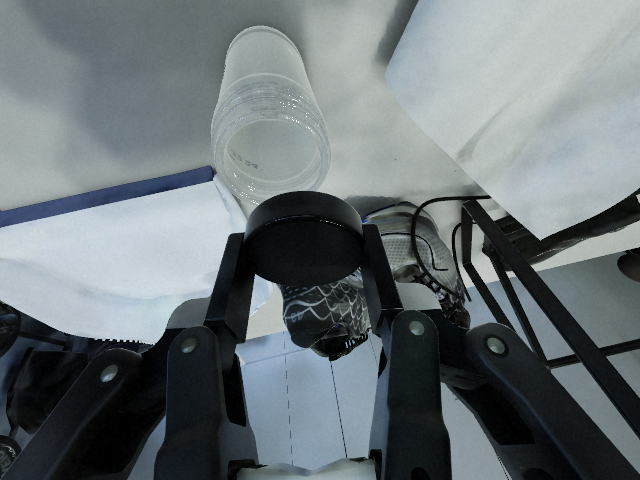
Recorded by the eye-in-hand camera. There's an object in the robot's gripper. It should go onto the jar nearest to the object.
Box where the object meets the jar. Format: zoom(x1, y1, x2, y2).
zoom(120, 10, 420, 310)
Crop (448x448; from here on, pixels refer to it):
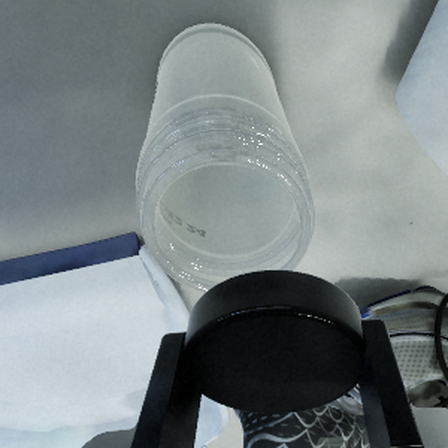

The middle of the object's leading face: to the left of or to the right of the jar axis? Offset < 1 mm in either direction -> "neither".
Right

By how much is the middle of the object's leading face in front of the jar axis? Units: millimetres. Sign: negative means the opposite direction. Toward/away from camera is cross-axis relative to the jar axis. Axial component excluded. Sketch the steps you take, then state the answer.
Leading end at (276, 335), jar at (230, 237)
Gap along the axis ≈ 13.3 mm
Pushed straight on, it lands at (270, 303)
Its miss has a component of 68.7 px away from the viewer
Scale that way ≈ 2.7 px/mm
Offset = 68.7 / 2.7 = 25.4 mm
Answer: -25.4

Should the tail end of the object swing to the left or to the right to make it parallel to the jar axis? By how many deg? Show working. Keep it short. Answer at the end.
Leading end at (276, 335)
10 mm back along its center line: (276, 363)
If it were straight, that would be at (281, 363)
The difference has a component of 4.2 px to the left
At about 3.63 px/mm, that's 4.2 / 3.63 = 1.2 mm
Its tail end leans asin(1.2 / 10) = 7° that way, so its leading end points to the right
Answer: Right, 7 degrees
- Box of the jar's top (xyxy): [140, 151, 313, 298]
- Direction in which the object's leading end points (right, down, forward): [-0.05, -0.79, 0.62]
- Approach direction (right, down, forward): [-0.17, -0.78, 0.61]
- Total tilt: 7 degrees
